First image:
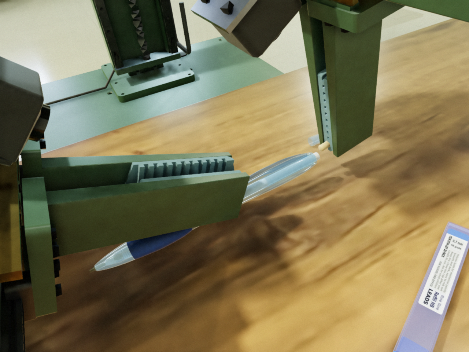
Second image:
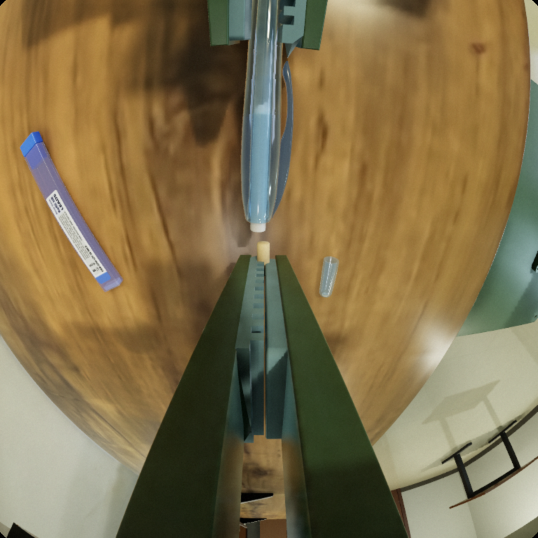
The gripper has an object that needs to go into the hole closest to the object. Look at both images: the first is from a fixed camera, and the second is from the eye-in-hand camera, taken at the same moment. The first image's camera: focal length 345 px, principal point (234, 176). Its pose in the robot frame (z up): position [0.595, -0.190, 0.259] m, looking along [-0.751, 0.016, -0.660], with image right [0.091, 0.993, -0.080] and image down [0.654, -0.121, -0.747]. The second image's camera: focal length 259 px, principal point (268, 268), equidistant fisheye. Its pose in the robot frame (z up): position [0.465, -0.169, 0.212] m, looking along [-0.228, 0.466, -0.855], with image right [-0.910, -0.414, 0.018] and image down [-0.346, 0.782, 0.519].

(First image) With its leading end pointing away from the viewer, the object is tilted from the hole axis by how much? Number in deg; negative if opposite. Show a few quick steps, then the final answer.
Leading end at (320, 148)
10 mm back along its center line: (335, 139)
If it were straight, that would be at (335, 141)
The difference has a component of 0.6 px toward the viewer
At about 1.0 px/mm, that's 0.6 / 1.0 = 0.6 mm
Its tail end leans asin(0.6 / 10) = 3° that way, so its leading end points away from the viewer
Final answer: 3
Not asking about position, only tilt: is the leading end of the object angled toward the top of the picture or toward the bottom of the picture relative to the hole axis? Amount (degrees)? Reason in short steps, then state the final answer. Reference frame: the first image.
Leading end at (320, 148)
10 mm back along its center line: (335, 139)
If it were straight, that would be at (335, 141)
The difference has a component of 1.6 px toward the top of the picture
At about 1.88 px/mm, that's 1.6 / 1.88 = 0.9 mm
Its tail end leans asin(0.9 / 10) = 5° that way, so its leading end points toward the bottom of the picture
Final answer: Down, 5°
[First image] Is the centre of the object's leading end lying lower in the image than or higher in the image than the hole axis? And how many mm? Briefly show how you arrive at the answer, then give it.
Leading end at (320, 148), hole at (317, 155)
Gap along the axis ≈ 2.9 mm
Pushed straight in, it lands at (315, 151)
Its miss has a component of 5.1 px toward the top of the picture
Scale that way ≈ 1.9 px/mm
Offset = 5.1 / 1.9 = 2.7 mm
Final answer: Higher, 2.7 mm
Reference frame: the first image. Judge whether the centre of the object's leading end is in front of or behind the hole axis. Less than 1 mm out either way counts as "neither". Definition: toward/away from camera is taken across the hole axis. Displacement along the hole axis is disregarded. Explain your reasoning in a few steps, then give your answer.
The first image: leading end at (320, 148), hole at (317, 155)
The second image: leading end at (263, 242), hole at (257, 229)
Let g be the gap along the axis, d the offset away from the first image's camera, and s the offset downward in the first image
s ≈ -2.7 mm
In the first image it looks 2.9 mm out along the axis: 0.89 g - 0.46 d = 2.9
In the second image it looks 1.6 mm across the axis (right is positive): 0.68 d - 0.73 s = 1.6
Solving: g = 3.0 mm, d = -0.5 mm
Final answer: neither
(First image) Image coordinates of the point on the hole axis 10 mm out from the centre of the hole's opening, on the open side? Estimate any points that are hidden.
(332, 148)
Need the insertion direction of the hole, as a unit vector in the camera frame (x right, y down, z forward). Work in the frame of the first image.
[-0.87, 0.43, -0.24]
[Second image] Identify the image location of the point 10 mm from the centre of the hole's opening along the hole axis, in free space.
(257, 262)
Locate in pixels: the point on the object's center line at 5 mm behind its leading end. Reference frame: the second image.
(263, 259)
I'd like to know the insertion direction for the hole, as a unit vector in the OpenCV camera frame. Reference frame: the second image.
[0.04, -0.90, -0.43]
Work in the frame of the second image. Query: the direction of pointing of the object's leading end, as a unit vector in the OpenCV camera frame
[0.01, -0.94, -0.34]
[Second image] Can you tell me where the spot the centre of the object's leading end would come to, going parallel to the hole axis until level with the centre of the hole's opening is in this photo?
(263, 232)
